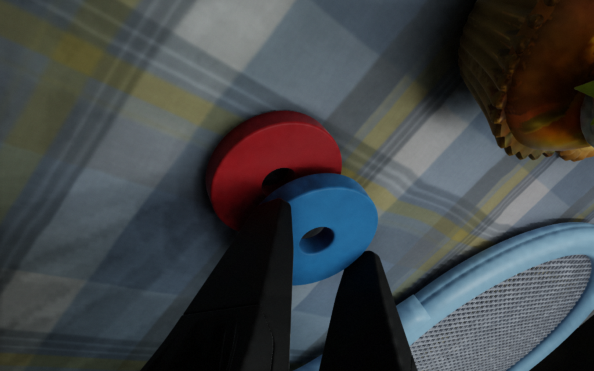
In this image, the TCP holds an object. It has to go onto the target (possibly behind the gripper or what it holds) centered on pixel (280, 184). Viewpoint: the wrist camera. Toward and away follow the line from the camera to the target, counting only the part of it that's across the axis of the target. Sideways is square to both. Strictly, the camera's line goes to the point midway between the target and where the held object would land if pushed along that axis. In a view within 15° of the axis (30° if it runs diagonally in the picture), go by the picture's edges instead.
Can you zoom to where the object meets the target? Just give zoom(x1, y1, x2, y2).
zoom(100, 30, 380, 310)
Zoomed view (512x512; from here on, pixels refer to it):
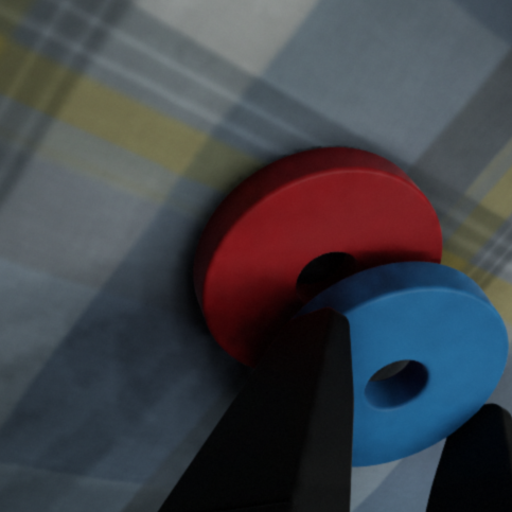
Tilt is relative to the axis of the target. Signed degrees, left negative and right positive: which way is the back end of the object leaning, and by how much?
-3°
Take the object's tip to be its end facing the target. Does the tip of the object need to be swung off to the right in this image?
No.
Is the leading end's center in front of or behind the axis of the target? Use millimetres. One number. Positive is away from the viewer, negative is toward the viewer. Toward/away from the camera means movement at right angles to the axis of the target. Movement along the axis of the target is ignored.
18
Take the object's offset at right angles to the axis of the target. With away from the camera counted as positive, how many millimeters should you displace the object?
-18 mm
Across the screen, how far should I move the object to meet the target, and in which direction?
1 mm to the left
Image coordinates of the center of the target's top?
(329, 281)
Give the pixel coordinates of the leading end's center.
(382, 356)
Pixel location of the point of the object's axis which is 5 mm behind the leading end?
(391, 374)
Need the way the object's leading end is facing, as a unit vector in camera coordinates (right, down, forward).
[-0.32, -0.61, 0.73]
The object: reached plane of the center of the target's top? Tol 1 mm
No
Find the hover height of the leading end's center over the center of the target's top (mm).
5
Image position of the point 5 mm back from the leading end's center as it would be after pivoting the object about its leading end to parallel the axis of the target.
(393, 374)
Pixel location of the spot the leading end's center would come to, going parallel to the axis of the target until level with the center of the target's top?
(371, 338)
